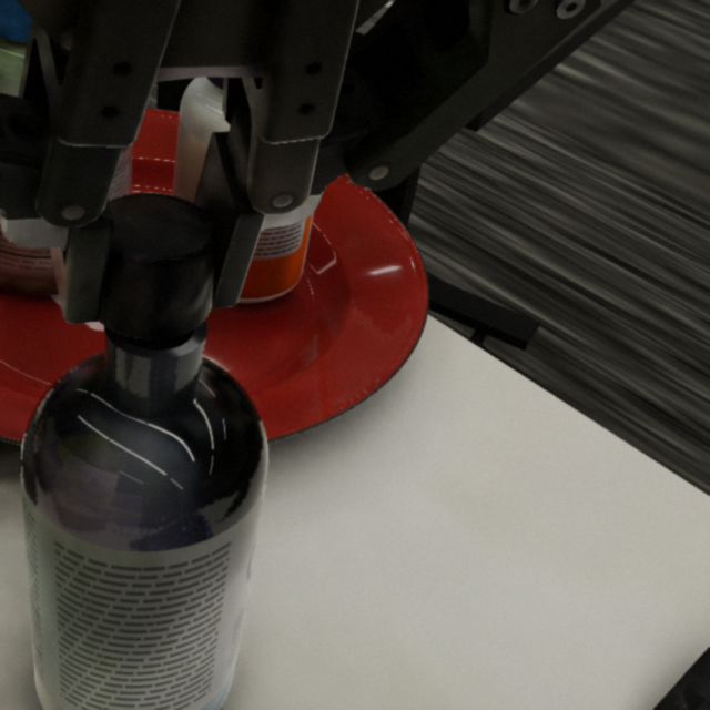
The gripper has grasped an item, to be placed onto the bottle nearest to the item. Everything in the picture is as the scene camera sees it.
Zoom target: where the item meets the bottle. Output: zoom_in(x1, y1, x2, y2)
zoom_in(50, 180, 300, 430)
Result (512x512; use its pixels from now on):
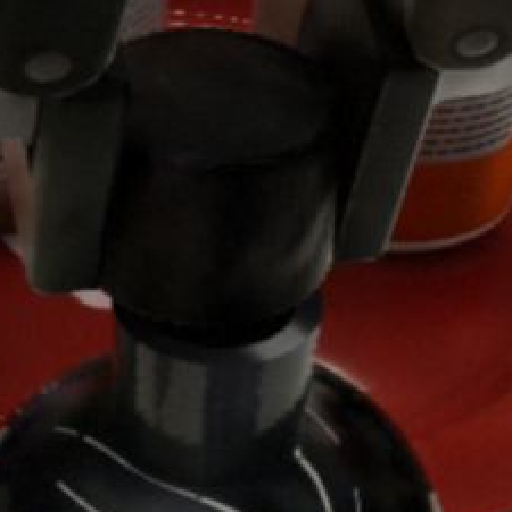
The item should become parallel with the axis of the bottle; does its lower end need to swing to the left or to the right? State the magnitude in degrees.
1° left
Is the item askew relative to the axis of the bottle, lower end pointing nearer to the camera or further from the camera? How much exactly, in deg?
1° further
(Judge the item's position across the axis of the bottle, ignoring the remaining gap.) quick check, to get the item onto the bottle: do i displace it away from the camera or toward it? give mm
toward the camera, 6.0 mm
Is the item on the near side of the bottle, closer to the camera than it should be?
No
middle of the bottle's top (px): (218, 298)
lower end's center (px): (206, 248)
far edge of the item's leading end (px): (211, 174)
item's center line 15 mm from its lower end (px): (210, 135)
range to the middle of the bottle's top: 21.9 cm
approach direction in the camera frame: [-0.18, 0.76, 0.62]
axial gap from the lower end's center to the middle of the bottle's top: 2.1 mm
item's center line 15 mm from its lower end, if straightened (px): (213, 134)
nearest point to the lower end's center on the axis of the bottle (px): (219, 283)
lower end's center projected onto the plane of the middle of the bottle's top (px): (205, 263)
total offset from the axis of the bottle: 6.2 mm
